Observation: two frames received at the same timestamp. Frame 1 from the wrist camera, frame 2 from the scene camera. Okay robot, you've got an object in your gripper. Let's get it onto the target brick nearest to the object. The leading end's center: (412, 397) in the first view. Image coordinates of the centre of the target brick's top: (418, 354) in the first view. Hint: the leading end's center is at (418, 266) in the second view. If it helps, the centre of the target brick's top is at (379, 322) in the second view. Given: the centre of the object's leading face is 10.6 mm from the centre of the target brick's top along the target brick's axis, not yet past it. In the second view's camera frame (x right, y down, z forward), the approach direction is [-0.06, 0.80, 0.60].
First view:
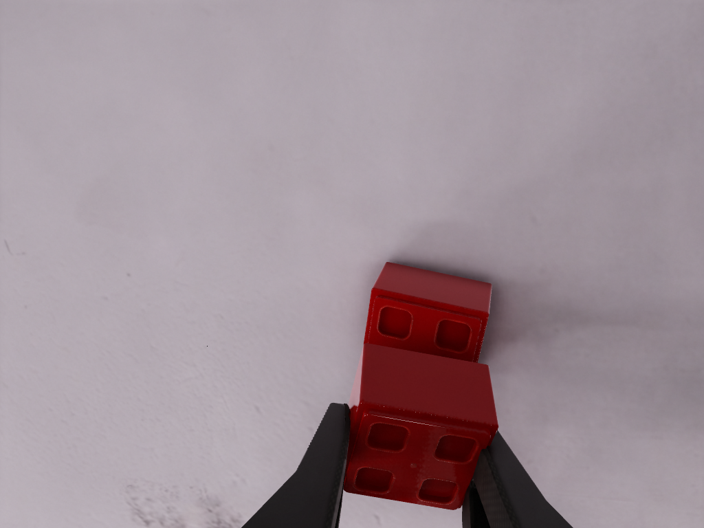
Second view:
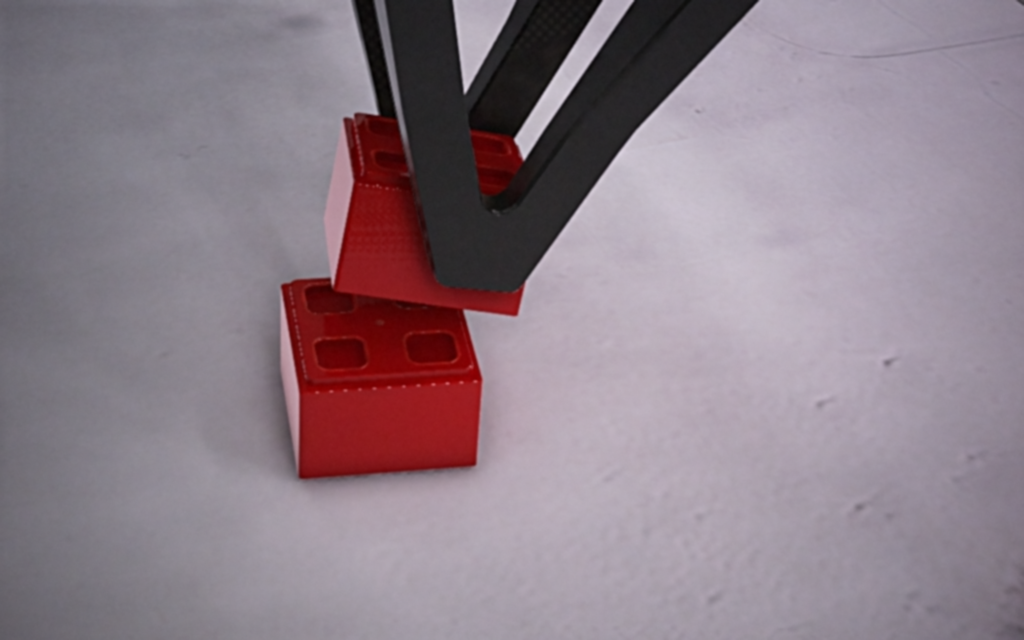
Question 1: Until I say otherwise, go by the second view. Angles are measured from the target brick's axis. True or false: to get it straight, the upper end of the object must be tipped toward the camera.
True
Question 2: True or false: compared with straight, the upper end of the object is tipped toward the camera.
False
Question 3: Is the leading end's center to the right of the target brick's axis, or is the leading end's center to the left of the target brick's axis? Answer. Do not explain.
right
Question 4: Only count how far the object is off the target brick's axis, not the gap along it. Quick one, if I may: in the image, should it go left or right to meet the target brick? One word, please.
left
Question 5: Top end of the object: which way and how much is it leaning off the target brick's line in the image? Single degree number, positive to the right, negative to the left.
9°
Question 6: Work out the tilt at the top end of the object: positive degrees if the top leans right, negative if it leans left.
+9°
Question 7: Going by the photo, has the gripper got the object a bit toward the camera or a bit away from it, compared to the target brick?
A bit away from the camera, 2.0 mm.
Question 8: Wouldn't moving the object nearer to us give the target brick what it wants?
Yes
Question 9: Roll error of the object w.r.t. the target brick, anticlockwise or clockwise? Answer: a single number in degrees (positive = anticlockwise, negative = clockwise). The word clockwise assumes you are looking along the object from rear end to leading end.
-5
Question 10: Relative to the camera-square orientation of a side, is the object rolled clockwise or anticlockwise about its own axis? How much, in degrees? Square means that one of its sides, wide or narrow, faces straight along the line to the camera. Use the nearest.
anticlockwise, 10°
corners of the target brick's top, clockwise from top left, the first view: (374, 295), (483, 319), (462, 411), (360, 386)
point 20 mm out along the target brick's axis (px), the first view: (406, 396)
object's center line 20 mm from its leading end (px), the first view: (413, 462)
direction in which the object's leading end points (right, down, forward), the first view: [0.06, -0.56, 0.82]
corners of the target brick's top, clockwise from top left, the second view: (287, 278), (448, 268), (475, 368), (306, 379)
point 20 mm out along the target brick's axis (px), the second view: (382, 226)
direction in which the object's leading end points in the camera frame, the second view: [-0.21, 0.90, 0.39]
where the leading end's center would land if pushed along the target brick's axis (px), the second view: (415, 316)
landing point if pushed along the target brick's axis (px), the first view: (418, 375)
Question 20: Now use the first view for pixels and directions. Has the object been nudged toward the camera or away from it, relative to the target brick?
Away from it
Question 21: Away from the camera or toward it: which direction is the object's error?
Away from the camera.
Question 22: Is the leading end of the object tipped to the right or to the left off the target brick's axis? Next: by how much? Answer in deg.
left, 12°
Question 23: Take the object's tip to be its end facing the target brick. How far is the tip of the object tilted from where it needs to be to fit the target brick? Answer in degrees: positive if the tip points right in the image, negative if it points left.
-12°
